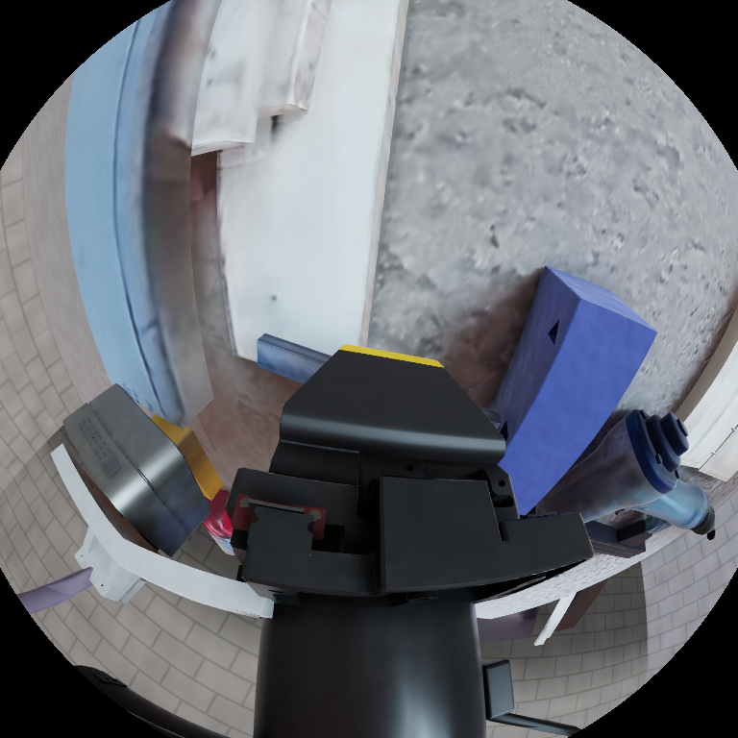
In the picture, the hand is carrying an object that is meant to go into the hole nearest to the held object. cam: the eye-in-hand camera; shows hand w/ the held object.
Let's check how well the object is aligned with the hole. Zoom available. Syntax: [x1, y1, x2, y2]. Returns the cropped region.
[450, 370, 560, 480]
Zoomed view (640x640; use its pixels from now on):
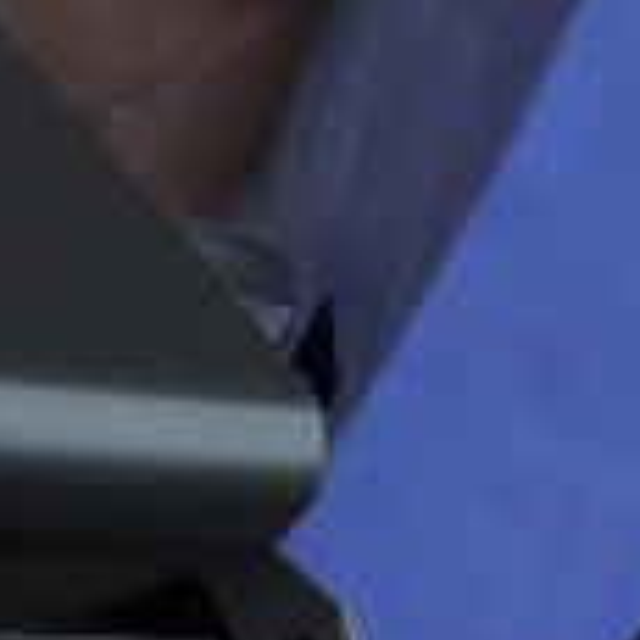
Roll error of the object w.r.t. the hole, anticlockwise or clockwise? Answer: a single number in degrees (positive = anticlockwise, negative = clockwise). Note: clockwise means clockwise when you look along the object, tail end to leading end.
1
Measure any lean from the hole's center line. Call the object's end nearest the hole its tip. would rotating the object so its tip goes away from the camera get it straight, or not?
no
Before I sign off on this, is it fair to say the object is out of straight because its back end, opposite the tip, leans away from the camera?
No
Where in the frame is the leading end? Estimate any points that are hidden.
(248, 347)
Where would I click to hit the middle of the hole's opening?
(284, 423)
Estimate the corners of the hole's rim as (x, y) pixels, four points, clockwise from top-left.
(329, 286), (339, 390), (237, 554), (237, 451)
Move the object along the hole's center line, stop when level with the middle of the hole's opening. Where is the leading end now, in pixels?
(288, 357)
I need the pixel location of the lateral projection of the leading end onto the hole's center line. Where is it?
(243, 413)
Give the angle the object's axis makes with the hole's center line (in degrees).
7°
